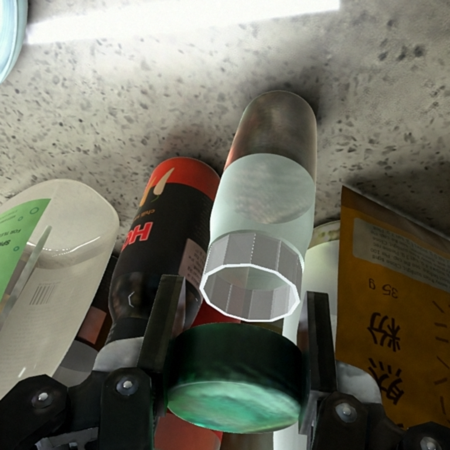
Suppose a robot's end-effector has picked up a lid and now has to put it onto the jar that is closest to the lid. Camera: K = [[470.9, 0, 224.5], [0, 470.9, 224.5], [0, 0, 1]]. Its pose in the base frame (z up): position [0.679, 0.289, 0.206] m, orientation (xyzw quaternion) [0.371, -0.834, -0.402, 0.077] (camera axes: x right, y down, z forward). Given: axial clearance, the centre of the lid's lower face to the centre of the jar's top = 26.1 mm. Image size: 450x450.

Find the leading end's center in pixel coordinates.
[237, 355]

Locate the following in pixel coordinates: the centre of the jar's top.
[249, 294]

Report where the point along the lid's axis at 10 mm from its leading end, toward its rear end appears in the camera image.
[234, 386]

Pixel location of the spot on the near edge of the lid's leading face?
[242, 321]

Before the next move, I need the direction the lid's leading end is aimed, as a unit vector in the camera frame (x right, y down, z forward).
[0.10, -0.74, 0.66]

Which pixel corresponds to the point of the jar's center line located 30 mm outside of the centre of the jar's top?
[236, 373]

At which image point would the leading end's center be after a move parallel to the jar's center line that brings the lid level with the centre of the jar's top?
[248, 287]

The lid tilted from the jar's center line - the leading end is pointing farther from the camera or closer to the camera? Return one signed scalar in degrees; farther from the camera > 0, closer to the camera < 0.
-1

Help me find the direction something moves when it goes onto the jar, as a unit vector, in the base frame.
[0.00, 0.00, -1.00]

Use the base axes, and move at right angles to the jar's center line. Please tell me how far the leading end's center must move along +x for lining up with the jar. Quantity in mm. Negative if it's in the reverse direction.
-3.3

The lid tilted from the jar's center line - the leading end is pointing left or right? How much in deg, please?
4° left

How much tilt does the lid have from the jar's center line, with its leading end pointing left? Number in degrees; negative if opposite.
+4

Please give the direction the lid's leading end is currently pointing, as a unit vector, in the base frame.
[0.06, 0.04, -1.00]

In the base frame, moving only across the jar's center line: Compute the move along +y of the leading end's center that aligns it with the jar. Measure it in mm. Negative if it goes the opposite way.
+2.9

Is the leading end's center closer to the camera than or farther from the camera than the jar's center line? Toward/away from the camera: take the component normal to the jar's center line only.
Closer

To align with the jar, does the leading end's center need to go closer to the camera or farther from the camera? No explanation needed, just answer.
Farther

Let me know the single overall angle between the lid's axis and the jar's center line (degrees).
4
